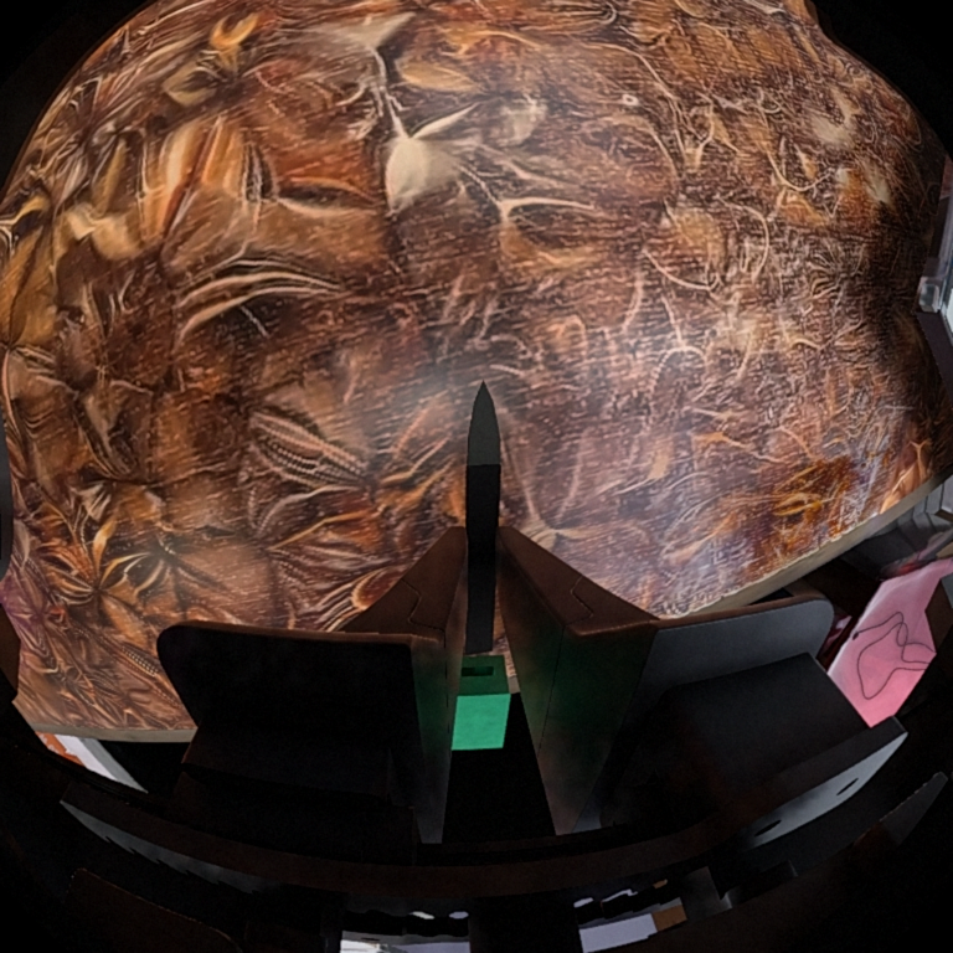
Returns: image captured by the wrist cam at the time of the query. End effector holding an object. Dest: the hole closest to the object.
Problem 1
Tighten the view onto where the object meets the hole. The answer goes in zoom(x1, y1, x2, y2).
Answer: zoom(410, 580, 540, 710)
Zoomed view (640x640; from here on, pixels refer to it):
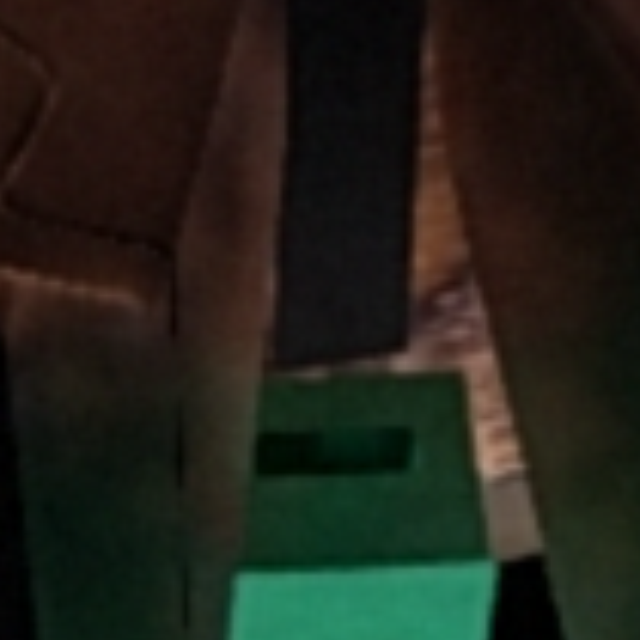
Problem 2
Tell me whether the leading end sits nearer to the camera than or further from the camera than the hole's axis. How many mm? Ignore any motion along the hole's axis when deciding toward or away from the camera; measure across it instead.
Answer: 3 mm further
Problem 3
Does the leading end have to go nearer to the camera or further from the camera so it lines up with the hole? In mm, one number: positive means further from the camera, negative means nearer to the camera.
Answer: -3
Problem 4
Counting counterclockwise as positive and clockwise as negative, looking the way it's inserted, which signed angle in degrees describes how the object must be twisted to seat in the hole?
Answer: -9°
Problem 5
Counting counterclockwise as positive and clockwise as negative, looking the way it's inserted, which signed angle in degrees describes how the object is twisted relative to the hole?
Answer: 9°
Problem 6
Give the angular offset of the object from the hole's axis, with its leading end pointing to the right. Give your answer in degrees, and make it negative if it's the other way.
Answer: 0
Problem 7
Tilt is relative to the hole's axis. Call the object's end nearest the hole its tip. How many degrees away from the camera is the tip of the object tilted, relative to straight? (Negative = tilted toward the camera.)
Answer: -8°
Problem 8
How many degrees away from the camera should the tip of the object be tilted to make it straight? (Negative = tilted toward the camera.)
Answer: 8°
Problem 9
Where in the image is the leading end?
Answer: (341, 358)
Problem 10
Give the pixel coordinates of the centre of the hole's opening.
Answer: (334, 452)
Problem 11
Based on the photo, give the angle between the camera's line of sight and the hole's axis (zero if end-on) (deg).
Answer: 35
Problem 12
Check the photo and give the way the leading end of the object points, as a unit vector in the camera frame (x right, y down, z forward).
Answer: [-0.02, 0.93, 0.36]
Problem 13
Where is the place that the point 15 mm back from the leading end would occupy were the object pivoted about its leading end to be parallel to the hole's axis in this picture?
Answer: (347, 201)
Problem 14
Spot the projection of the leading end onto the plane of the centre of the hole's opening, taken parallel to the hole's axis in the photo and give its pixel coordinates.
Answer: (338, 420)
